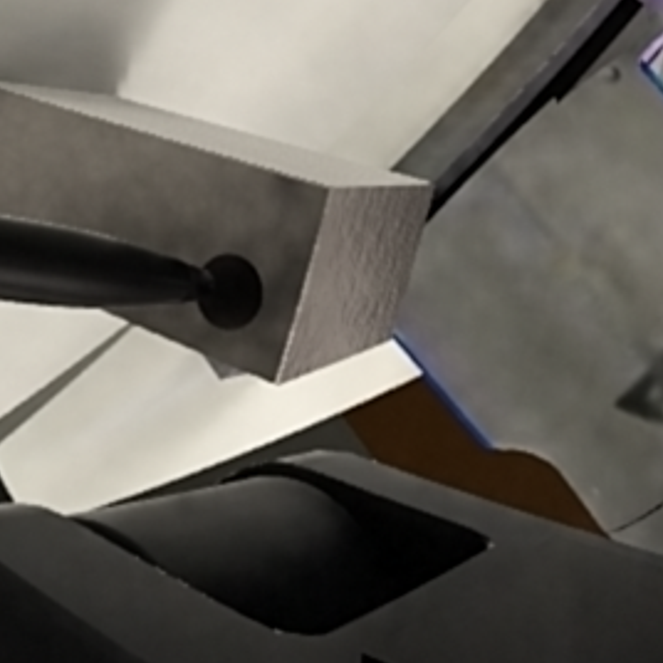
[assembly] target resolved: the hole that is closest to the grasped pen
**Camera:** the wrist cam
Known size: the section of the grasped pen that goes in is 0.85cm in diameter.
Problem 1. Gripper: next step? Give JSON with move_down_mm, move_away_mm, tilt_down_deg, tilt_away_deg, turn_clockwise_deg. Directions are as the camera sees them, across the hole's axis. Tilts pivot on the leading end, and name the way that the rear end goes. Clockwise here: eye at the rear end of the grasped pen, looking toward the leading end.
{"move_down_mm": 1.3, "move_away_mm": -1.8, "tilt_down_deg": 10, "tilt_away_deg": -7, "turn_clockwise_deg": 0}
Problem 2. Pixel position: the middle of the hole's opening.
(228, 292)
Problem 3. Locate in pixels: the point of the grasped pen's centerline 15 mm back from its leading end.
(121, 275)
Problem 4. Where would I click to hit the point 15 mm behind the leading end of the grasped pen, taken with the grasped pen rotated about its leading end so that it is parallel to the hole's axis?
(135, 295)
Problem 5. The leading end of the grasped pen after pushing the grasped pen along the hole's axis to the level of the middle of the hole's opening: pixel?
(214, 283)
